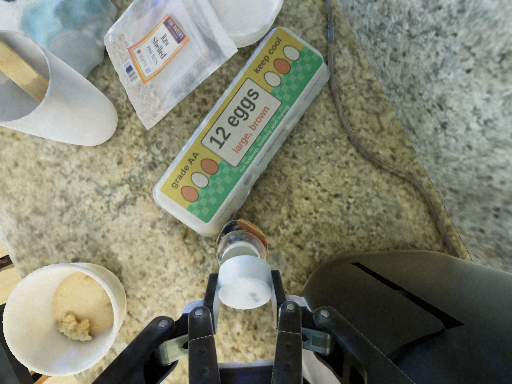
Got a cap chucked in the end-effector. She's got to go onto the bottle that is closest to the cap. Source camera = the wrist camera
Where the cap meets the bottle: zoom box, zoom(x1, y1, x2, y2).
zoom(210, 230, 310, 330)
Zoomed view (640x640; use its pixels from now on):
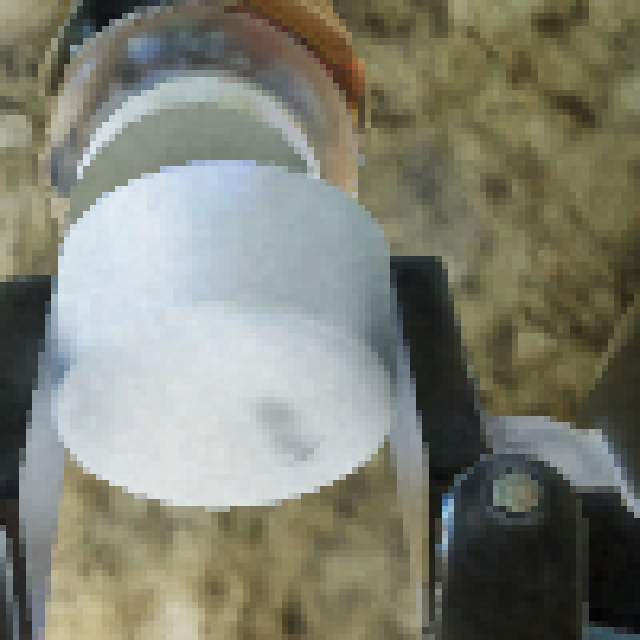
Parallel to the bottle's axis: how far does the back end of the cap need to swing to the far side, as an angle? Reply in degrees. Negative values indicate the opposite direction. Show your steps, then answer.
If it were straight, the cap would be seen about 19° from end-on
It's seen about 53° from end-on
Its back end leans 53 - 19 = 34° to the far side, so its leading end points to the near side
Answer: -34
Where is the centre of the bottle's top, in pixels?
(195, 236)
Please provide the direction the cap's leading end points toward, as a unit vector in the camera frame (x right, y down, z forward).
[-0.04, -0.55, 0.83]
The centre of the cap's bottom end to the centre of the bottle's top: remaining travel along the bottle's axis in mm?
Can't tell exactly at this size: about 5 to 26 mm. A closer look would help.
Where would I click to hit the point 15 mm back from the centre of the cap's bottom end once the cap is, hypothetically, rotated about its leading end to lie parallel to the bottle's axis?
(225, 318)
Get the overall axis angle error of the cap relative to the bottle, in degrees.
34°
